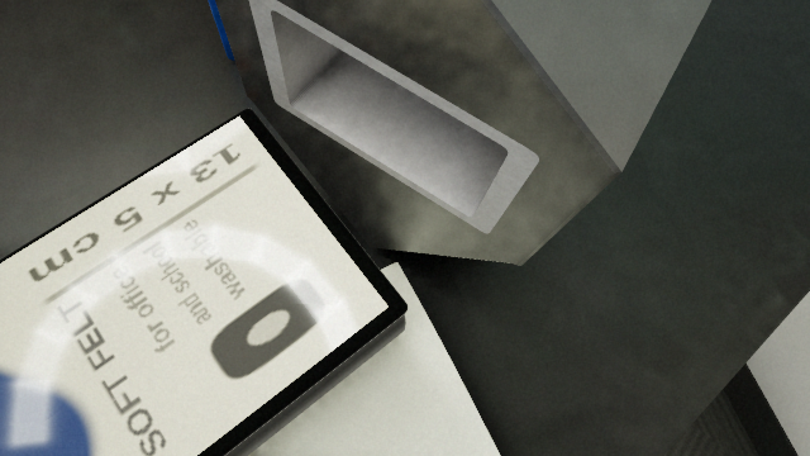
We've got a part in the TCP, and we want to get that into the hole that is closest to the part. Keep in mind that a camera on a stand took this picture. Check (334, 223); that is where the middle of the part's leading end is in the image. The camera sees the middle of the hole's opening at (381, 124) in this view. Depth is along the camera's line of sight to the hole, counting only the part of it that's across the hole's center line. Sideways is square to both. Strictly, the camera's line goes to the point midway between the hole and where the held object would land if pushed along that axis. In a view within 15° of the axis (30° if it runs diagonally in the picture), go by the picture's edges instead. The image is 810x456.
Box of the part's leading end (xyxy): [250, 102, 411, 328]
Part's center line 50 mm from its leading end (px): (121, 374)
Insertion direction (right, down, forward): [0.54, -0.76, 0.36]
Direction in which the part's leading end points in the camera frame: [0.79, -0.58, 0.21]
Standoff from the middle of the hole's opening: 23.6 mm
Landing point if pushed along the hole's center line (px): (394, 145)

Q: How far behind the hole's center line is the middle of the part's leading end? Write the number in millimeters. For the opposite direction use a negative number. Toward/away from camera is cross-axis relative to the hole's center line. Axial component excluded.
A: 3.7

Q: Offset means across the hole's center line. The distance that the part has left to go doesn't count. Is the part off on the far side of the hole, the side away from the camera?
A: Yes

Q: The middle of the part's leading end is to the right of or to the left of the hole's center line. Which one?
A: Right

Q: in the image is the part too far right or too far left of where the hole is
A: too far right

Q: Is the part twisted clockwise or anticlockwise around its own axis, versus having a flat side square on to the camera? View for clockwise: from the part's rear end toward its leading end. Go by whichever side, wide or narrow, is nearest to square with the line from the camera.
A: Anticlockwise

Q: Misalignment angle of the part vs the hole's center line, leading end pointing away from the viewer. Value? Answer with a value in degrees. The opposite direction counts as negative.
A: -11

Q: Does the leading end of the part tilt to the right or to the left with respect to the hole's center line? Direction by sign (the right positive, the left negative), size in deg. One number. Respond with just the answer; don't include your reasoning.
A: 17

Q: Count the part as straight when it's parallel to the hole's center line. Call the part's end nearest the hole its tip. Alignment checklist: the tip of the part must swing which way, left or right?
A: left
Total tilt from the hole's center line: 20°
